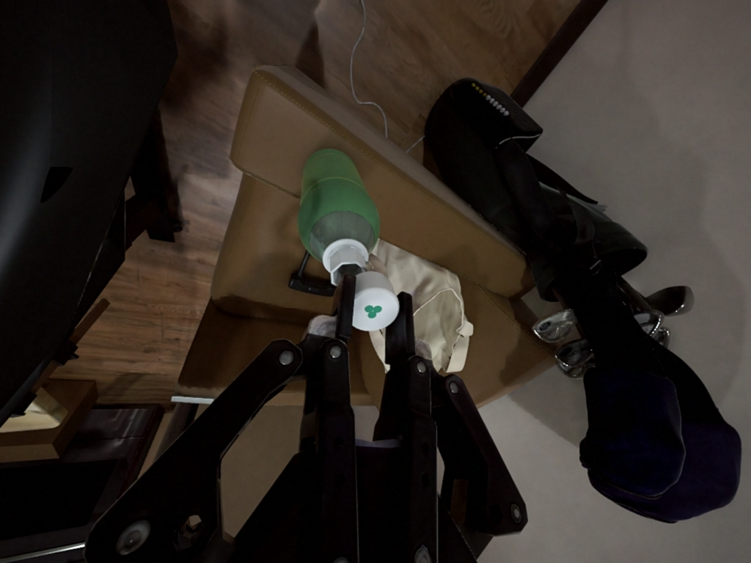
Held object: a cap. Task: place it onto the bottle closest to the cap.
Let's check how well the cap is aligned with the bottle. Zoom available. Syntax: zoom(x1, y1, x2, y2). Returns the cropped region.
zoom(310, 250, 420, 360)
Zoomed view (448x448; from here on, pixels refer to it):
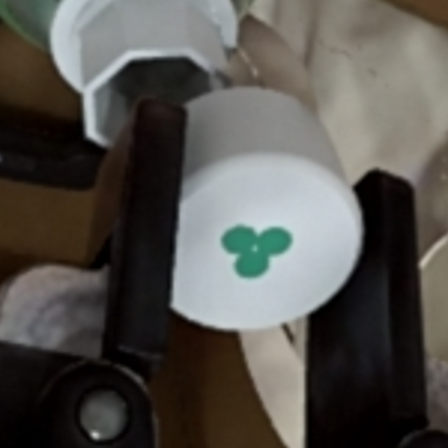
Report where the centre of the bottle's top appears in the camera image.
(158, 107)
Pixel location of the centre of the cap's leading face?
(238, 173)
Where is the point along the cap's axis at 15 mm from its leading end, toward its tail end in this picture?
(253, 235)
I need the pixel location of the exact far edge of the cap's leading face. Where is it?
(253, 248)
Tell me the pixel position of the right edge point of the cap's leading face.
(334, 152)
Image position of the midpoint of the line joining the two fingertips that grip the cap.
(249, 172)
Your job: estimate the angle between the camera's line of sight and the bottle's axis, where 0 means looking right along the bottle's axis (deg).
41°
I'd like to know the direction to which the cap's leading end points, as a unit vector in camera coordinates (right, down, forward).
[-0.16, -0.52, 0.84]
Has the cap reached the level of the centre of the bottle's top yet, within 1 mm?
no
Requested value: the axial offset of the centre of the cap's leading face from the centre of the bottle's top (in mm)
14.0 mm
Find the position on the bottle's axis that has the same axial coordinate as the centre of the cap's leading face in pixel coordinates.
(170, 169)
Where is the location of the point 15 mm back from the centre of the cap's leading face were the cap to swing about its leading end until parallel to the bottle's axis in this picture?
(258, 249)
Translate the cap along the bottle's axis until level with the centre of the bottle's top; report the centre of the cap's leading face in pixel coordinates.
(221, 113)
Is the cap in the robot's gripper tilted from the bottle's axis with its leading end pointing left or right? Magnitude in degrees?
right, 1°
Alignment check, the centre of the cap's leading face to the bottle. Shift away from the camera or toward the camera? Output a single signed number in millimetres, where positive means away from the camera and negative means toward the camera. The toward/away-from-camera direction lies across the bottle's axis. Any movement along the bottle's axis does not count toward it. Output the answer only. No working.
-4.2
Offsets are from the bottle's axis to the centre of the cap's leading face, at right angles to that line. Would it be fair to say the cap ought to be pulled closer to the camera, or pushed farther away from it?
pulled
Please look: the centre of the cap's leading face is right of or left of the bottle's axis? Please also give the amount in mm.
right, 9.7 mm
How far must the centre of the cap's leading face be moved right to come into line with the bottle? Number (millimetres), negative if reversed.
-9.7
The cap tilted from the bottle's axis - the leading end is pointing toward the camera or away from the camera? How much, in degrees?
away, 11°
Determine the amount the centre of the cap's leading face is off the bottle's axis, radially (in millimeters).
10.5 mm
